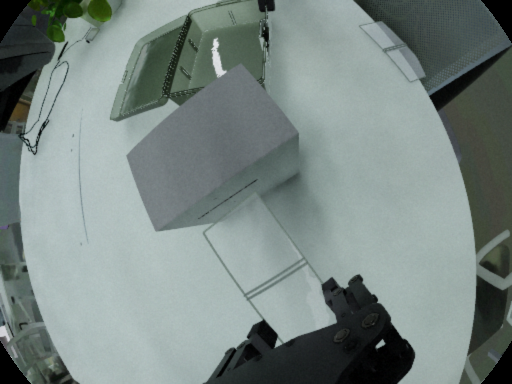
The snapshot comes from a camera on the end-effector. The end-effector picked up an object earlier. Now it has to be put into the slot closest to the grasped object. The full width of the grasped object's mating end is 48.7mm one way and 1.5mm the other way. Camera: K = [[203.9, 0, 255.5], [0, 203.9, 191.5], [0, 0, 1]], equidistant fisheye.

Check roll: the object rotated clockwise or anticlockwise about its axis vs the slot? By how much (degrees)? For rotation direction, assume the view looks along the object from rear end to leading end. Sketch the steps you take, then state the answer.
Across its leading end, its midline runs from [202, 232] to [255, 190]
Matched to the slot, that would run from [201, 232] to [256, 190]
So it's rolled about 2° anticlockwise
Answer: anticlockwise, 2 deg

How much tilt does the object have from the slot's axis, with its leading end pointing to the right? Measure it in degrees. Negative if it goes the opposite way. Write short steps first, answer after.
Leading end at [227, 212]
50 mm back along its center line: [271, 275]
If it were straight, that would be at [266, 276]
The difference has a component of 4.7 px to the right
At about 1.54 px/mm, that's 4.7 / 1.54 = 3.1 mm
Its rear end leans asin(3.1 / 50) = 4° that way, so its leading end points to the left
Answer: -4

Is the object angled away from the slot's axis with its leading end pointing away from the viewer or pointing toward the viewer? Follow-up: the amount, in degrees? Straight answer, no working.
away, 4 deg
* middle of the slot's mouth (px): [226, 200]
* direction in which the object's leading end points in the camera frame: [-0.57, -0.78, 0.24]
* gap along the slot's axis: 7.7 mm
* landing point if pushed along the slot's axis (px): [221, 202]
